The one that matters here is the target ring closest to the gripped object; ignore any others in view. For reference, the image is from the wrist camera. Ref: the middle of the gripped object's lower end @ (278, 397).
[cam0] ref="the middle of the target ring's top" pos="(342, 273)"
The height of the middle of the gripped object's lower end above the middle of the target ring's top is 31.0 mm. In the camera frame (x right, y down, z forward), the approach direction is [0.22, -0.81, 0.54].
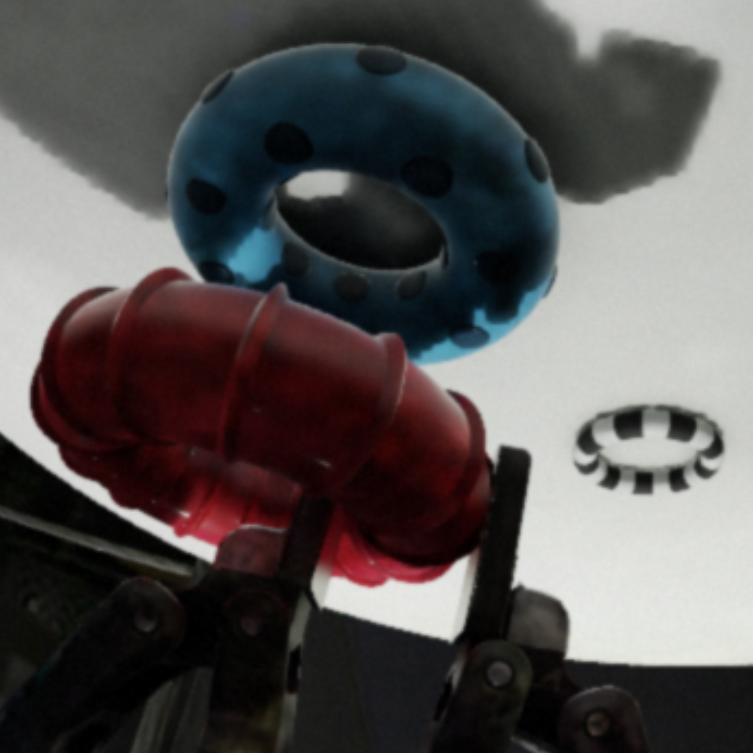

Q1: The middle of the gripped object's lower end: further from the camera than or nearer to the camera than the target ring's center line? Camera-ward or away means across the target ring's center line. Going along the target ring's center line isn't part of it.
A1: Further
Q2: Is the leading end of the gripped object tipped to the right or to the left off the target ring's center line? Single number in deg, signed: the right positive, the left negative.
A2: 1
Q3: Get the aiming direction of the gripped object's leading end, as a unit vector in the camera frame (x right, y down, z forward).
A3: [0.24, -0.81, 0.54]
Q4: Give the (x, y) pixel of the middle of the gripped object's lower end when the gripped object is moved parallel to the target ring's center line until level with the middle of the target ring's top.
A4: (316, 288)
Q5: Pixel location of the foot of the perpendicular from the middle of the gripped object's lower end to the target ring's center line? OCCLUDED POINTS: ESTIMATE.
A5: (304, 386)
